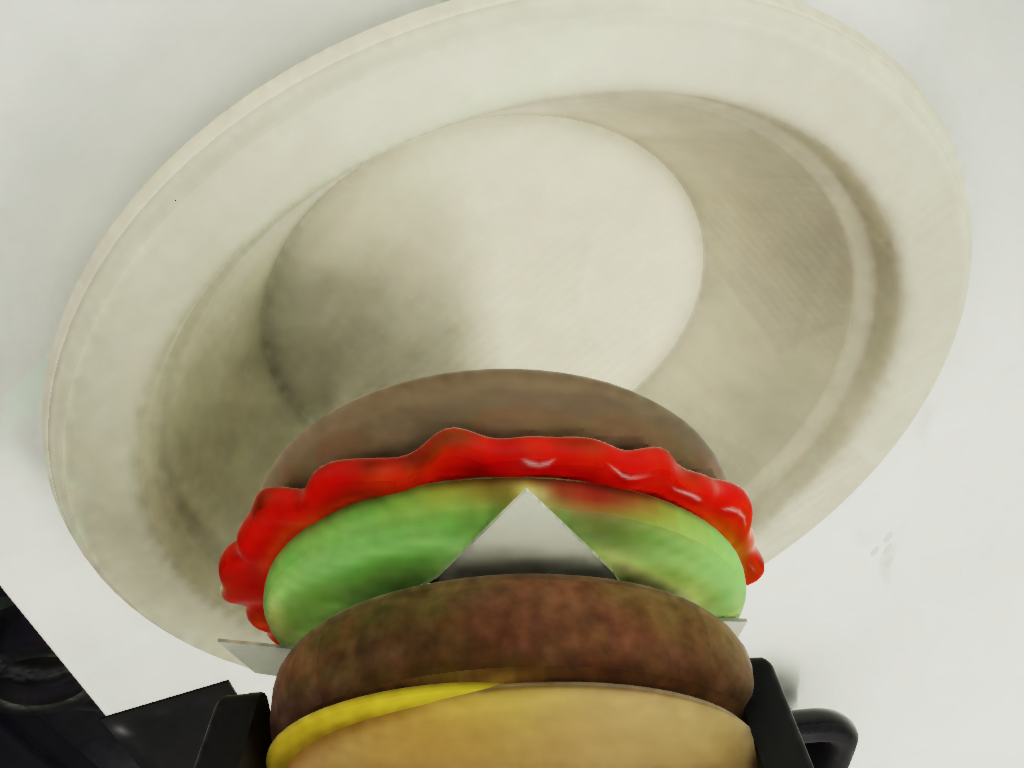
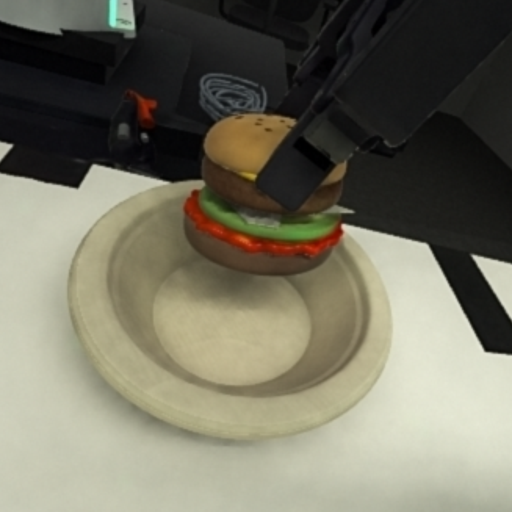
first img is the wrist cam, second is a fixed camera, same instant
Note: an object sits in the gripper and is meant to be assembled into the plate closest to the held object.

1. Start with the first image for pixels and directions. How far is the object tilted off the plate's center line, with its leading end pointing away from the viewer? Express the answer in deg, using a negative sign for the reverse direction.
-4.4
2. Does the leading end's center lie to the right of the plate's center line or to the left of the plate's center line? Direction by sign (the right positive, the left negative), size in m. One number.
-0.0133
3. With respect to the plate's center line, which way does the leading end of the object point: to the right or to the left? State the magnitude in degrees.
14.1° right
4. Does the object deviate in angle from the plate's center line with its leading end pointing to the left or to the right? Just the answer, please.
right
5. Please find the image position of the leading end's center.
(493, 493)
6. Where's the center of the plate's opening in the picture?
(555, 434)
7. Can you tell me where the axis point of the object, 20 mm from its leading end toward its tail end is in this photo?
(496, 607)
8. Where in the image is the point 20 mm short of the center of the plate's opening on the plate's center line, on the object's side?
(591, 524)
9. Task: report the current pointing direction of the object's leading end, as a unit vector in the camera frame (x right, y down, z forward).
[-0.04, -0.80, 0.60]
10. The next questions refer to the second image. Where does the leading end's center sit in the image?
(259, 242)
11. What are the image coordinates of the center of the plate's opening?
(251, 273)
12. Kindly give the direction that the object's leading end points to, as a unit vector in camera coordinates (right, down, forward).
[-0.19, 0.89, 0.41]
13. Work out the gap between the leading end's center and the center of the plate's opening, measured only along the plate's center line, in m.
0.0098
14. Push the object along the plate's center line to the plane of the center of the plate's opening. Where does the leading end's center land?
(254, 255)
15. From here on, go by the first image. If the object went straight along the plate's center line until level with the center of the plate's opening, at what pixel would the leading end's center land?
(479, 450)
